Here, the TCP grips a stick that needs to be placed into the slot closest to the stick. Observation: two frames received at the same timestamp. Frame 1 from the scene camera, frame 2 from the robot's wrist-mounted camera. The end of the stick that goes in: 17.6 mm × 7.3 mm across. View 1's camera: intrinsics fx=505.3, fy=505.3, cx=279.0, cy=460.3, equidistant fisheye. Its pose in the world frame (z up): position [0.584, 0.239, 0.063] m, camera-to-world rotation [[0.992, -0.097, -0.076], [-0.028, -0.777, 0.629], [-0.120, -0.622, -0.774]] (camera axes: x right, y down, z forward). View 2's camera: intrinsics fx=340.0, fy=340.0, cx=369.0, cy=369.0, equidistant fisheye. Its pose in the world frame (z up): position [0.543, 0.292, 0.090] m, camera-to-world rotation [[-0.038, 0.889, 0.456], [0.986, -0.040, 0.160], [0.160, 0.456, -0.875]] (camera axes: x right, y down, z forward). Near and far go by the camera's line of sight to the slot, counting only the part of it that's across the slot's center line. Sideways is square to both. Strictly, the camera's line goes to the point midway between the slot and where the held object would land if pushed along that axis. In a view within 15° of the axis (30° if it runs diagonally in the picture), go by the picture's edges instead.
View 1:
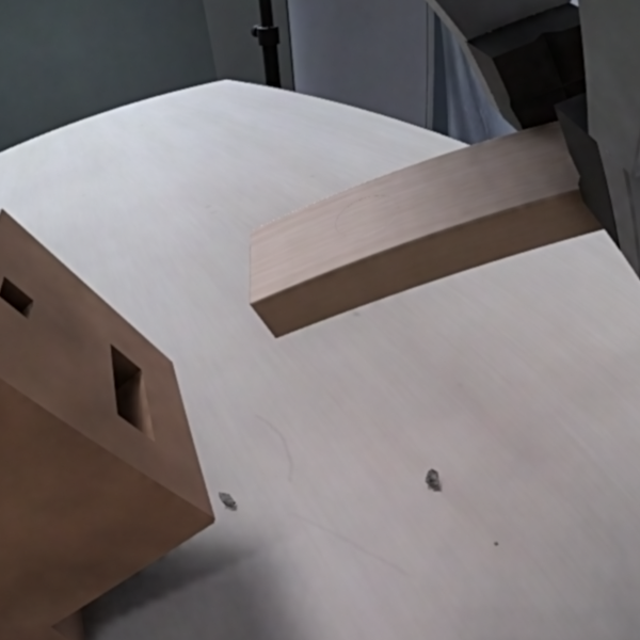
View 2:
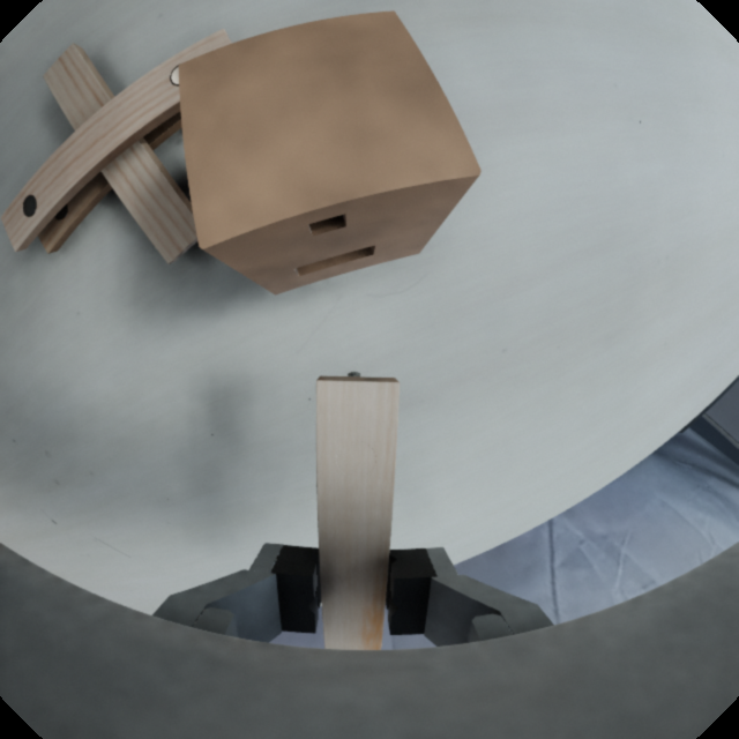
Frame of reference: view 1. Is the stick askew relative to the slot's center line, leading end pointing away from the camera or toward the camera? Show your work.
If it were straight, the stick would be seen about 87° from end-on
It's seen about 73° from end-on
Its rear end leans 87 - 73 = 14° toward the camera, so its leading end points away from the camera
So: away
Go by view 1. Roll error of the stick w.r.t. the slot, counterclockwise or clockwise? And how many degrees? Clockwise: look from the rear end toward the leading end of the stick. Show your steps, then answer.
Across its leading end, its midline runs from (248, 264) to (273, 298)
Matched to the slot, that would run from (248, 264) to (273, 298)
So it's rolled about 0°
So: 0°
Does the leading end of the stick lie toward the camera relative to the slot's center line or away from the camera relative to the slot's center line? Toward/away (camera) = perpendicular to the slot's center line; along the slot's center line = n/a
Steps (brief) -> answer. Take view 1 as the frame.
View 1: leading end at (261, 281), slot at (130, 389)
View 2: leading end at (357, 378), slot at (335, 261)
Let g be the gap along the axis, d the offset away from view 1's camera, and s the offset downward in view 1
s ≈ -1.1 mm
In view 1 it looks 23.6 mm out along the axis: 0.93 g + 0.37 d = 23.6
In view 2 it looks -2.6 mm across the axis (right is positive): 0.83 d - 0.56 s = -2.6
Solving: g = 26.9 mm, d = -3.9 mm
So: toward
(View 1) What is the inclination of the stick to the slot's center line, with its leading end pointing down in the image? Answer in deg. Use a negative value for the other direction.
-12
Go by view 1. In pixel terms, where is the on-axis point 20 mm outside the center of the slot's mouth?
(229, 314)
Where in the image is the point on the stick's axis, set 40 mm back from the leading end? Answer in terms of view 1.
(533, 184)
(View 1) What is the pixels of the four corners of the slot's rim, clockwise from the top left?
(110, 343), (141, 369), (155, 442), (117, 414)
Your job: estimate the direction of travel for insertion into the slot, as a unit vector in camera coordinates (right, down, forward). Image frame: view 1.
[-0.82, 0.54, 0.22]
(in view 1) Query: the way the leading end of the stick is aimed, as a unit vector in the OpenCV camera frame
[-0.89, 0.26, 0.38]
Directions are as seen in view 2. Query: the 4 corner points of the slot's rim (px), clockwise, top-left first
(293, 269), (375, 245), (373, 254), (299, 276)
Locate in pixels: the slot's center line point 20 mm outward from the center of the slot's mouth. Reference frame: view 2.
(360, 344)
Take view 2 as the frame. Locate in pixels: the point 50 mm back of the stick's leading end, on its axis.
(353, 565)
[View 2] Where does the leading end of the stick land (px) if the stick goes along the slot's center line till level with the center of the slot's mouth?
(323, 261)
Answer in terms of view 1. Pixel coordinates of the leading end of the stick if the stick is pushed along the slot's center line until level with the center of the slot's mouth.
(119, 389)
